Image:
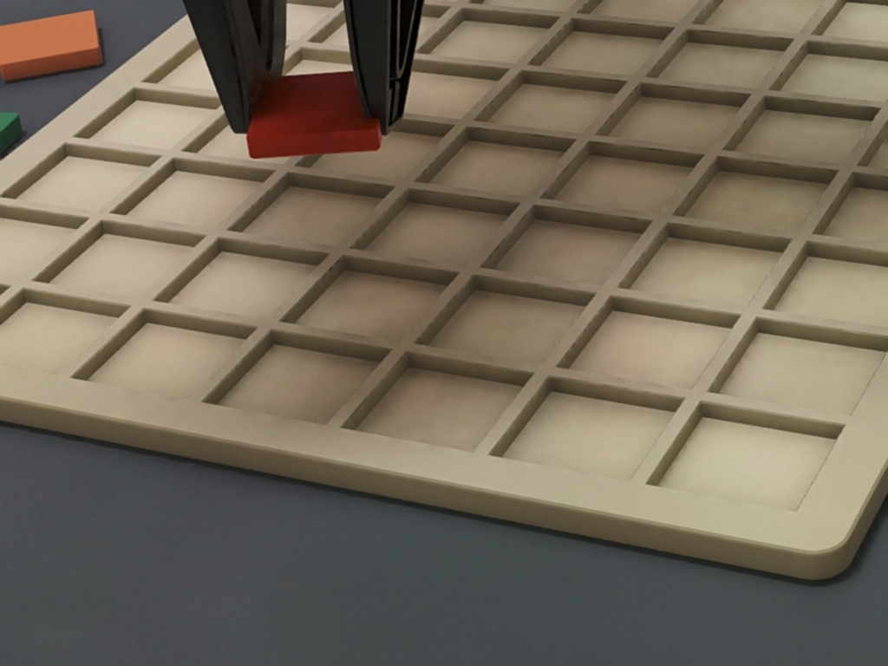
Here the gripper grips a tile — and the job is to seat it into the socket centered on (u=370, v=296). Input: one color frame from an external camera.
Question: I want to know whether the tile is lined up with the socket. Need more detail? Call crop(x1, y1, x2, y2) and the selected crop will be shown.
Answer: crop(150, 10, 500, 360)
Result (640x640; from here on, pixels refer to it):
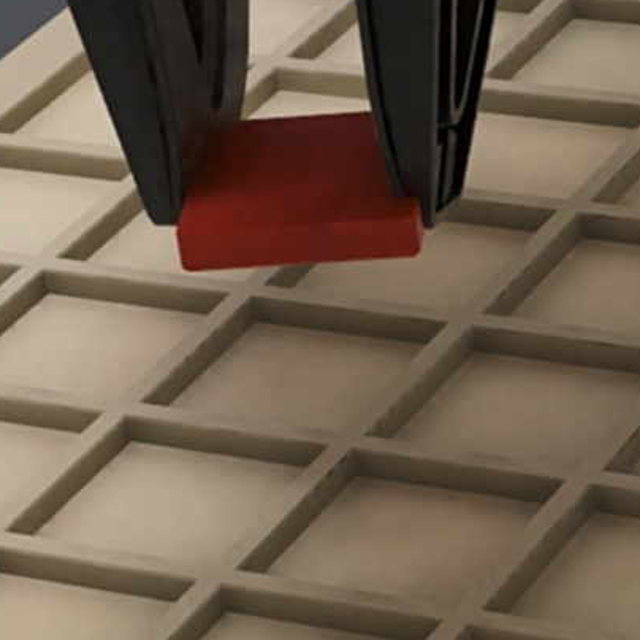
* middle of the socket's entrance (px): [402, 524]
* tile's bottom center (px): [314, 208]
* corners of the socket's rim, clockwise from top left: [352, 448], [564, 480], [455, 605], [236, 569]
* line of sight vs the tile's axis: 63 deg
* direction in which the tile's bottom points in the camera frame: [0.11, 0.83, 0.54]
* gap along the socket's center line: 33.7 mm
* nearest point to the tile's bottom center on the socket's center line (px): [361, 246]
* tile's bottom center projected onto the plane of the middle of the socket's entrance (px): [356, 482]
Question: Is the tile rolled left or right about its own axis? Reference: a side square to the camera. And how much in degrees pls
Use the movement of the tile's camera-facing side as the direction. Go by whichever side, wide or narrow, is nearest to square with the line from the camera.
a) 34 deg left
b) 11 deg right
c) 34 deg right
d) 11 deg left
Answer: d
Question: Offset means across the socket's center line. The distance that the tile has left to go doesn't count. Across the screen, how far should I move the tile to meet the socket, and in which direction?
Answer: 4.3 mm to the right
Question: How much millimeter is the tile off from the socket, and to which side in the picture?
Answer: 4.3 mm to the left
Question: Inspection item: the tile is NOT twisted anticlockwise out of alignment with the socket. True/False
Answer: False
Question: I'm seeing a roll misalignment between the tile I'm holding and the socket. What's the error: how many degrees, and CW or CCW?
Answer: 22° CCW
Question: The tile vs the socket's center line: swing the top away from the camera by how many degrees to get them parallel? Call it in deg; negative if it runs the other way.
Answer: 1
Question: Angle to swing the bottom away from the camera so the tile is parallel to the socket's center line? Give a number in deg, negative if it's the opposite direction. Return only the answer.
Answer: -1
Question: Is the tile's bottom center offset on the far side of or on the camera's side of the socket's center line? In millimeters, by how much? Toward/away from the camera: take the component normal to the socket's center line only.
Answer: far side, 10.6 mm
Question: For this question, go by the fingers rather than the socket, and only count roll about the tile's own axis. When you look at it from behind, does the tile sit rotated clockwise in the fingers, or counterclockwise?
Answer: counterclockwise
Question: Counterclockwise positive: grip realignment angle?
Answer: -7°
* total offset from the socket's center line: 11.4 mm
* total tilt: 2 deg
